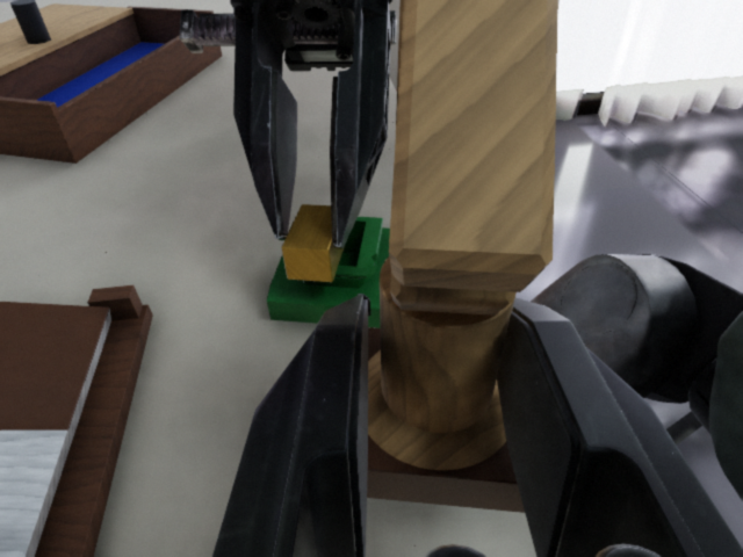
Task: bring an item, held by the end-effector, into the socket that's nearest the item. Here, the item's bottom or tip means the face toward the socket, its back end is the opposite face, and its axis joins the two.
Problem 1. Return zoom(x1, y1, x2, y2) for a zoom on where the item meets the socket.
zoom(230, 200, 400, 370)
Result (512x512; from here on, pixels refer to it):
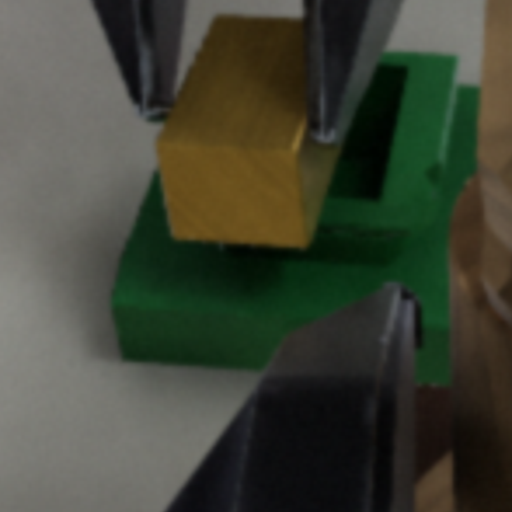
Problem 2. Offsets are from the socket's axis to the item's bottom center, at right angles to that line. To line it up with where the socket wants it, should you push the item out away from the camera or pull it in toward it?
Push out
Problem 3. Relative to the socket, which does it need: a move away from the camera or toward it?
away
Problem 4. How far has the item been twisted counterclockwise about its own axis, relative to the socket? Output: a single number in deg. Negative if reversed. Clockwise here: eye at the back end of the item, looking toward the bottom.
-2
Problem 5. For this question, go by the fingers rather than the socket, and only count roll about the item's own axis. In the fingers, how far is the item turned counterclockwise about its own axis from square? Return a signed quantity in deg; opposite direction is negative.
-3
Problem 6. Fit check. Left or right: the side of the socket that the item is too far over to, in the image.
Left
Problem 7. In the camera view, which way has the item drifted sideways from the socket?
To the left
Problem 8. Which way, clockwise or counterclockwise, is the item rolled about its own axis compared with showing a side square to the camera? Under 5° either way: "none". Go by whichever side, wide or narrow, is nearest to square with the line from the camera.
Clockwise
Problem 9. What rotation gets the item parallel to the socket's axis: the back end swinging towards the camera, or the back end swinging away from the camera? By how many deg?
Towards, 1°
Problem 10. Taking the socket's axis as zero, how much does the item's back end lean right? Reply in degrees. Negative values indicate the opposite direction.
-1
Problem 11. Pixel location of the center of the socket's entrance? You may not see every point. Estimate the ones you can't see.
[326, 125]
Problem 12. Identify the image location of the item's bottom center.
[266, 175]
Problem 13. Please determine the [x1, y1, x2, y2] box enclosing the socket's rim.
[233, 57, 410, 202]
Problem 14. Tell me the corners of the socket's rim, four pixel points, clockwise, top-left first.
[277, 57], [410, 65], [381, 202], [233, 192]
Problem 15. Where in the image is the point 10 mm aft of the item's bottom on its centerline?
[256, 106]
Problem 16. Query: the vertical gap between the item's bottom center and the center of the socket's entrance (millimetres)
1.9 mm
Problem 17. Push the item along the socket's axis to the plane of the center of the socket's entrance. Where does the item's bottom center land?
[267, 188]
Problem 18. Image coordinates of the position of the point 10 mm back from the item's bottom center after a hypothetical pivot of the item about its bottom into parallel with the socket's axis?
[258, 107]
